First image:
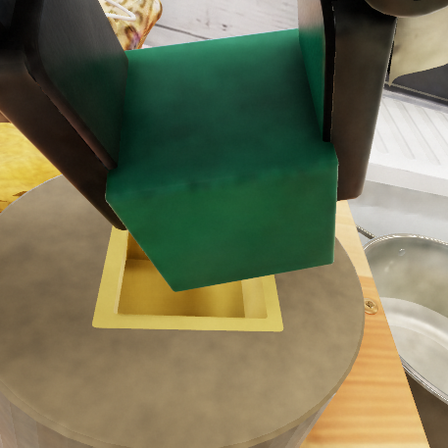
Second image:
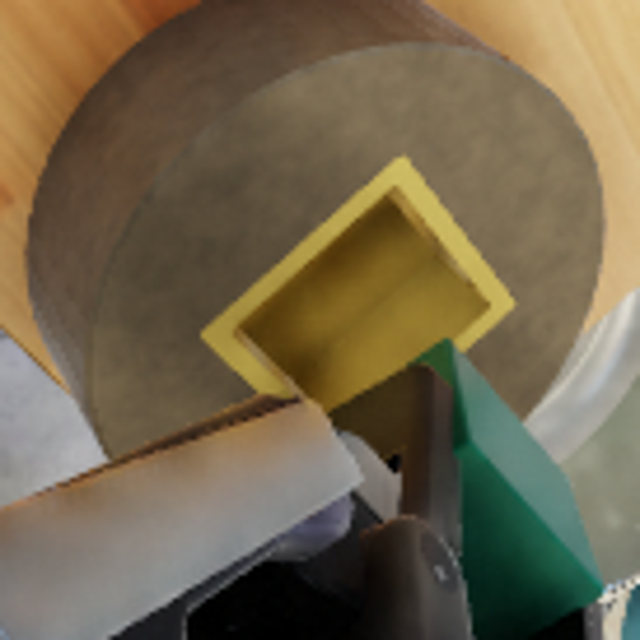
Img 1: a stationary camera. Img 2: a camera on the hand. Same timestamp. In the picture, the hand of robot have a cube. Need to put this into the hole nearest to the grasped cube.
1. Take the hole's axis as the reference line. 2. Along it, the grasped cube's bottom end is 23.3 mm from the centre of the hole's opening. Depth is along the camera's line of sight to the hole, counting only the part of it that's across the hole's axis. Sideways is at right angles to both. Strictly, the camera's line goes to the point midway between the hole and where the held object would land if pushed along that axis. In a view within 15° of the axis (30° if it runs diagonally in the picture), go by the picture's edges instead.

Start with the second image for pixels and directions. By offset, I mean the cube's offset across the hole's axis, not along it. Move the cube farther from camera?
No

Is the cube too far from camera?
Yes

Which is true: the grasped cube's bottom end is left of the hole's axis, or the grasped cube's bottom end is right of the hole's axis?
Left

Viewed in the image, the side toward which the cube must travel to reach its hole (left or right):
Right

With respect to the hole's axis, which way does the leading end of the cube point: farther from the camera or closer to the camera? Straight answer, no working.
Farther

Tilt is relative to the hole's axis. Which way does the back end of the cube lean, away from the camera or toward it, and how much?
Toward the camera, 22.9 degrees.

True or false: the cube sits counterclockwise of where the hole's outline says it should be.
True.

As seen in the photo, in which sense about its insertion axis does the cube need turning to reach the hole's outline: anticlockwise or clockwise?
clockwise

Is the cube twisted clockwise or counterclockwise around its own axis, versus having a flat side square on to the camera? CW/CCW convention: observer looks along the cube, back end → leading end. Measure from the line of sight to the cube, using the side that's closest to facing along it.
Counterclockwise
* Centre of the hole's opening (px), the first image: x=195, y=261
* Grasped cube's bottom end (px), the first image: x=246, y=212
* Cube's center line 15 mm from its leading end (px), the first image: x=233, y=164
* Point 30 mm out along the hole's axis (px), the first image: x=219, y=156
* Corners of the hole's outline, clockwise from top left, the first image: x=130, y=210, x=253, y=224, x=267, y=318, x=112, y=313
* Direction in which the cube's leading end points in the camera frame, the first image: [0.02, 0.54, 0.84]
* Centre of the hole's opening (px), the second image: x=367, y=319
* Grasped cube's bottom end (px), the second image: x=425, y=465
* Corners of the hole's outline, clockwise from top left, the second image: x=229, y=332, x=396, y=183, x=492, y=306, x=342, y=442
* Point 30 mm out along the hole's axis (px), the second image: x=472, y=431
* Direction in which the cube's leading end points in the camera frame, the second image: [-0.14, -0.30, 0.94]
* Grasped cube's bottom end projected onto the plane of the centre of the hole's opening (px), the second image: x=348, y=377
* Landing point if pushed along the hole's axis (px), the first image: x=223, y=289
